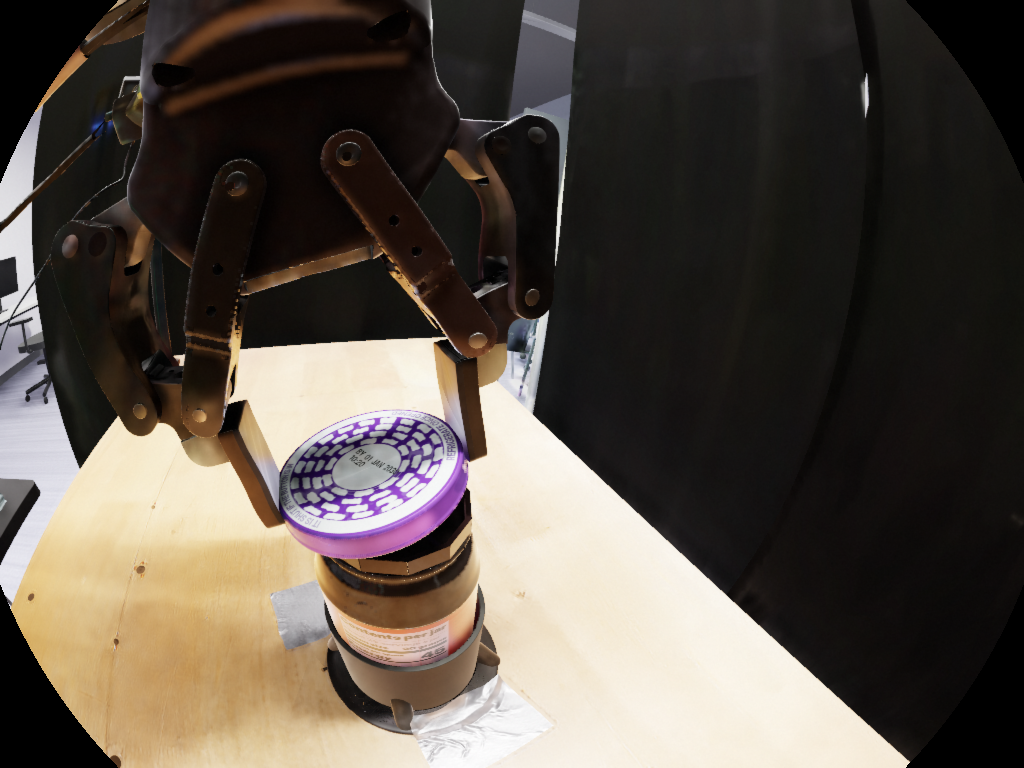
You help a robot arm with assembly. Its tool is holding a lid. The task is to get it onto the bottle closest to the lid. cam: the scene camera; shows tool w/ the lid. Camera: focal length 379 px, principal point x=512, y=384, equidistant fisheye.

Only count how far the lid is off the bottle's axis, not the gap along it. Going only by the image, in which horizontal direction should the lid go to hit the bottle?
Rightward

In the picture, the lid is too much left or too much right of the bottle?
Too much left

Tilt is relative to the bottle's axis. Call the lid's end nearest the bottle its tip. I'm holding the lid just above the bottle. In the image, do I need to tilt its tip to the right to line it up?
No

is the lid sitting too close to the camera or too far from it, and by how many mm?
too close to the camera, 4.5 mm

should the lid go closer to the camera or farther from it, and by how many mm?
farther from the camera, 4.5 mm

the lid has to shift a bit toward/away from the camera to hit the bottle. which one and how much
away, 4.5 mm
